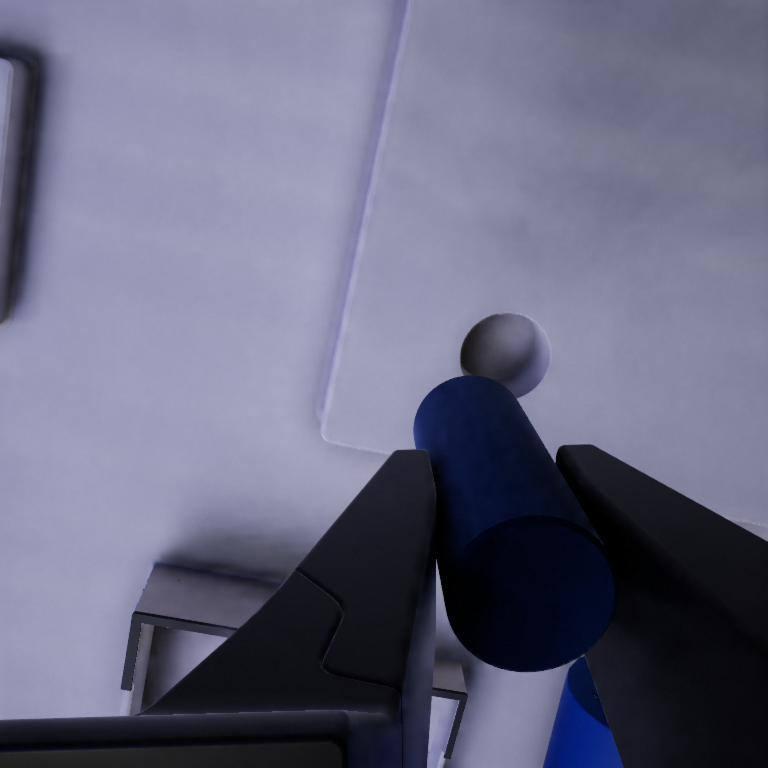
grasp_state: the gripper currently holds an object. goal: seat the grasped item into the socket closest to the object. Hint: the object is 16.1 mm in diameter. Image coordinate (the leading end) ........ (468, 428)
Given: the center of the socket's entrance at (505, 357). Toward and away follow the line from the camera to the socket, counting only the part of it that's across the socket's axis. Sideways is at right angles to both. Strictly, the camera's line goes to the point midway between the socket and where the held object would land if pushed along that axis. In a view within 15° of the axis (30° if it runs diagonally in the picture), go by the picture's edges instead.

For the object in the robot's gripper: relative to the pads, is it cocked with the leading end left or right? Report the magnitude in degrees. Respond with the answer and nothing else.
1° left

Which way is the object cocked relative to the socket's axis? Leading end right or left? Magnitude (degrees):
0°

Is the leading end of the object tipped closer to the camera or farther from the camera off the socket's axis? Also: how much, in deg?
1° farther

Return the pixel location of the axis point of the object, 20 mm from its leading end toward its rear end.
(488, 480)

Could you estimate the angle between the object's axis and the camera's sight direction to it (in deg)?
20

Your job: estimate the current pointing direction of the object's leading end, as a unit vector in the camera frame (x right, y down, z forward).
[-0.03, -0.27, 0.96]

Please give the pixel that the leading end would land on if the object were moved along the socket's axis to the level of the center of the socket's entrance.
(441, 358)

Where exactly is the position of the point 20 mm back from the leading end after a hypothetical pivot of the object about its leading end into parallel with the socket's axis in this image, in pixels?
(489, 481)
